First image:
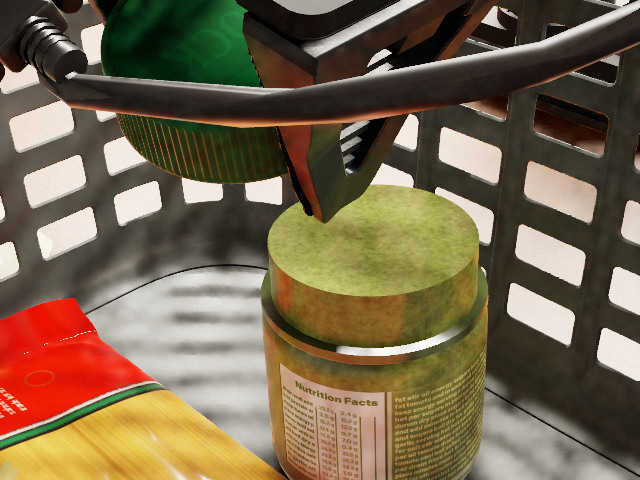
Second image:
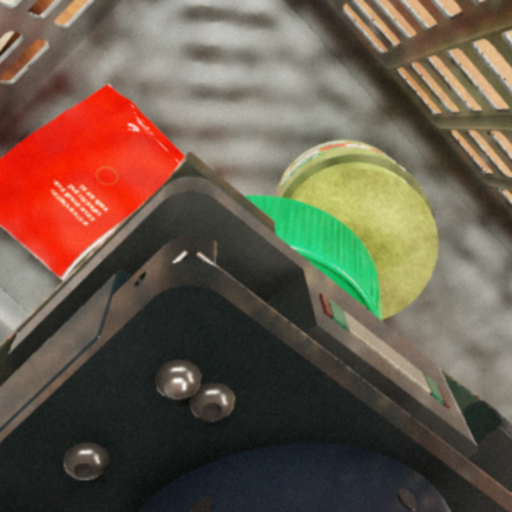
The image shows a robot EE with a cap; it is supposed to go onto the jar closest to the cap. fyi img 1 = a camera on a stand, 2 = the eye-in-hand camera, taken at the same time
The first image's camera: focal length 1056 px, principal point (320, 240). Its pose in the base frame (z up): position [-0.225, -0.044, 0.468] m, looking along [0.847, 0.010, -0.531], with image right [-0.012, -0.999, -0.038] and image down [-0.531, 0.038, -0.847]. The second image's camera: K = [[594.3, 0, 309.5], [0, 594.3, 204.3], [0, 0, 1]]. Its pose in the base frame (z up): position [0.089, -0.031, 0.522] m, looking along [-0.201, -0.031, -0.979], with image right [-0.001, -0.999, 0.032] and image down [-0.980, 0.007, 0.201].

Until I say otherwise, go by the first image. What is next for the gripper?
Tilt the cap's tail end 3° right and 21° away from the camera, pivoting on its leading end. Move the cap 3.3 cm right. Then slide it straight on.
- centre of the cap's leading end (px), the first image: (243, 85)
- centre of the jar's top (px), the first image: (372, 235)
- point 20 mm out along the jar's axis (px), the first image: (371, 173)
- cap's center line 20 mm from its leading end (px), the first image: (232, 27)
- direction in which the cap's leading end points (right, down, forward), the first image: [0.09, 0.59, 0.80]
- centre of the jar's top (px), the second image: (358, 248)
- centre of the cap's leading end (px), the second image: (263, 291)
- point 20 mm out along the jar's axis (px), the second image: (364, 264)
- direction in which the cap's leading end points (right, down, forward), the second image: [0.02, -0.54, 0.84]
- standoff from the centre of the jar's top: 4.7 cm
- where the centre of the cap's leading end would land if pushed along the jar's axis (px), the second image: (269, 247)
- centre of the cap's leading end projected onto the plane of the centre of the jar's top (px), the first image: (256, 238)

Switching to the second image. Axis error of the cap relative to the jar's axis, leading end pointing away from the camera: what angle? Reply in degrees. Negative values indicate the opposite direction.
-21

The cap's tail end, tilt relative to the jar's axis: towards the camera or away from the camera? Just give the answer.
away
